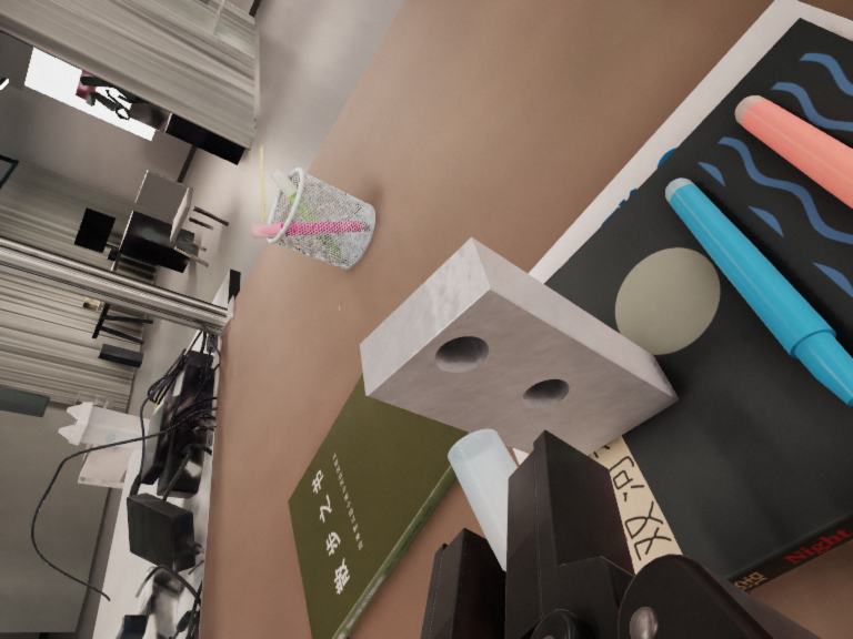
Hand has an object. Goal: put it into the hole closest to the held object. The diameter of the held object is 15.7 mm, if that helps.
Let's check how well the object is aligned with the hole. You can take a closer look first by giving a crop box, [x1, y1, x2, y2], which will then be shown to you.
[290, 250, 600, 560]
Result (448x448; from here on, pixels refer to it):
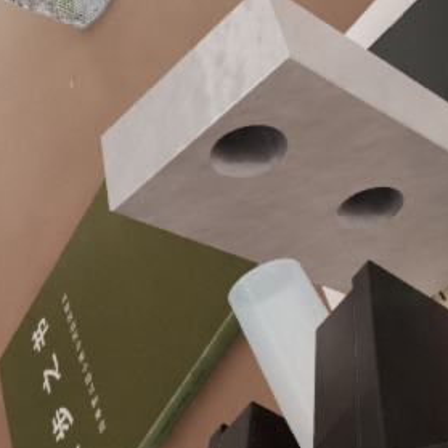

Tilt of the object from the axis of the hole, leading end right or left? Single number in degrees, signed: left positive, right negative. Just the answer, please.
12

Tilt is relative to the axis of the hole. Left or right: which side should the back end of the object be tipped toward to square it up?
Left

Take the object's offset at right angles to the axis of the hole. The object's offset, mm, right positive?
-3.9 mm

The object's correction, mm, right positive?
3.9 mm

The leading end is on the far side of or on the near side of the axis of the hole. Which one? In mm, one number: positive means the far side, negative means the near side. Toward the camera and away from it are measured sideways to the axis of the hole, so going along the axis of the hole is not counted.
0.4

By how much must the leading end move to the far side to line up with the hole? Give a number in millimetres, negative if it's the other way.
-0.4

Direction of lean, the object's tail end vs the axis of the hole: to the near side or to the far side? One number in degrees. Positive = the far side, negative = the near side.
3

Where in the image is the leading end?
[264, 283]

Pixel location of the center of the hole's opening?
[248, 152]

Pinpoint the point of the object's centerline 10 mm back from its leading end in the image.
[288, 328]

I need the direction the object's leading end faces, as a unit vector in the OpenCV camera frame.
[-0.39, -0.68, 0.63]

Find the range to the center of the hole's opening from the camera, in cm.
17.4 cm

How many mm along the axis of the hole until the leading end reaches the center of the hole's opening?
31.7 mm

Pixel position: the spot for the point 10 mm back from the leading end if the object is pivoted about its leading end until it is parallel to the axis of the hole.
[277, 331]

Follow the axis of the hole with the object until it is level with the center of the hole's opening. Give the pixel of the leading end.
[231, 157]
